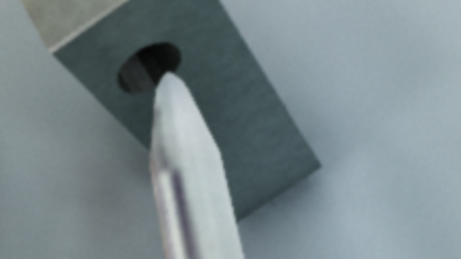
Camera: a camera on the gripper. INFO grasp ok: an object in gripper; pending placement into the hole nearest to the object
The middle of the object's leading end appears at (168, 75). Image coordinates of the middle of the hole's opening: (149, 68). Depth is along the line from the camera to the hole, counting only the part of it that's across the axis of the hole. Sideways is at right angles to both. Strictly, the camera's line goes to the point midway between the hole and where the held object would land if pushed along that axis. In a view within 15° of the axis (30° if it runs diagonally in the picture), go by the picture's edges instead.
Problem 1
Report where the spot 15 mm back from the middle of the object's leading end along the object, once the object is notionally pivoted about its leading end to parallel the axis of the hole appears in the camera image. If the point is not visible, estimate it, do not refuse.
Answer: (225, 165)
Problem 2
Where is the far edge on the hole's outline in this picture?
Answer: (160, 85)
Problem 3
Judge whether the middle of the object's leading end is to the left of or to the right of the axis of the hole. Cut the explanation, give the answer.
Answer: Right
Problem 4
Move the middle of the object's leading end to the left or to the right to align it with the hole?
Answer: Left
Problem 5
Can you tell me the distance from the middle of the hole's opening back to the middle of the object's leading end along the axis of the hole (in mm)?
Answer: 2.0
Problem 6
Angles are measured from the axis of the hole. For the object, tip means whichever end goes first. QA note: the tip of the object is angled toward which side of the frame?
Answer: Right
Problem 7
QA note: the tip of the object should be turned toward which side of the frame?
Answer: Left
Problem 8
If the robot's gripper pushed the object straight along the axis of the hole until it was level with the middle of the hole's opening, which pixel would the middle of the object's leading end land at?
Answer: (161, 63)
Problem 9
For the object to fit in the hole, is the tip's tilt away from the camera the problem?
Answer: Yes
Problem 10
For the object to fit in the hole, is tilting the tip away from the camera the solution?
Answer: No
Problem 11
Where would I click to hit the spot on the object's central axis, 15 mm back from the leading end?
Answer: (186, 170)
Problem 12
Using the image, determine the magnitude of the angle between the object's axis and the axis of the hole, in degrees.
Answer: 18.4
